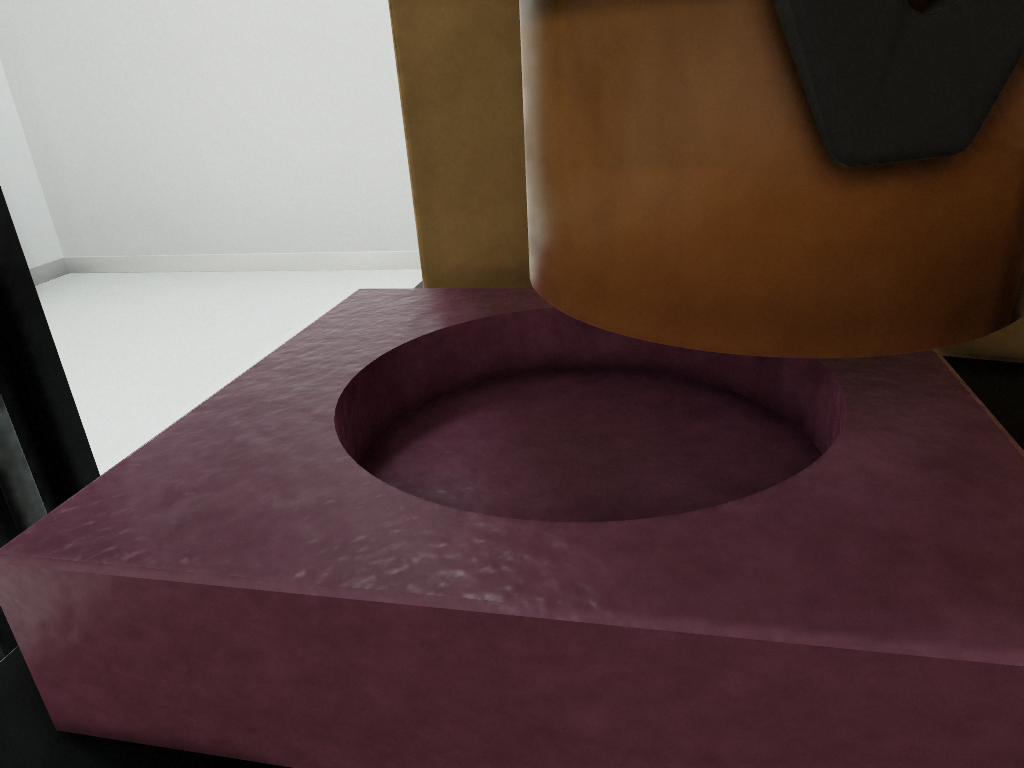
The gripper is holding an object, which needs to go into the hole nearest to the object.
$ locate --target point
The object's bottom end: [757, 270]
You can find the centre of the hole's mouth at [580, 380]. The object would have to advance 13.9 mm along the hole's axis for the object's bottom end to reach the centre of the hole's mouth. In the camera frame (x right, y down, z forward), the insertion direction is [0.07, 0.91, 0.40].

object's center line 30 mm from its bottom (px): [774, 94]
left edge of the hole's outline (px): [355, 375]
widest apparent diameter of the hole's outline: 510 px
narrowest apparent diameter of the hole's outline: 216 px
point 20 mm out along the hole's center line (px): [577, 269]
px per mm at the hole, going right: 5.7
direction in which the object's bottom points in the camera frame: [0.05, 0.91, 0.42]
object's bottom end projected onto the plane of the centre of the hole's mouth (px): [752, 341]
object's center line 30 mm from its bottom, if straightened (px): [770, 94]

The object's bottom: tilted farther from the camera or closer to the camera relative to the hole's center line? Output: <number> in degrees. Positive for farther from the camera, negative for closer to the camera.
1

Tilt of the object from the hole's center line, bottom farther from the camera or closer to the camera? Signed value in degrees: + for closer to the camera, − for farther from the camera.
-1

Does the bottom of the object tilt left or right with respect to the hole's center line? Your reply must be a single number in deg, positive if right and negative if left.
-1

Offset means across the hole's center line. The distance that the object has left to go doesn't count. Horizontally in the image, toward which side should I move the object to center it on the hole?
The left.

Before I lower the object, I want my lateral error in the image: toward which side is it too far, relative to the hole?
The right.

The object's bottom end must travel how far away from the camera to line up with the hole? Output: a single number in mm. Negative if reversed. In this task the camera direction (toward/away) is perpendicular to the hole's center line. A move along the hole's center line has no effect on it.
-20.2

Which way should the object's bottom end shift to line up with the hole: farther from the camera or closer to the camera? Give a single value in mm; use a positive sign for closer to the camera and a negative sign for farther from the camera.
20.2
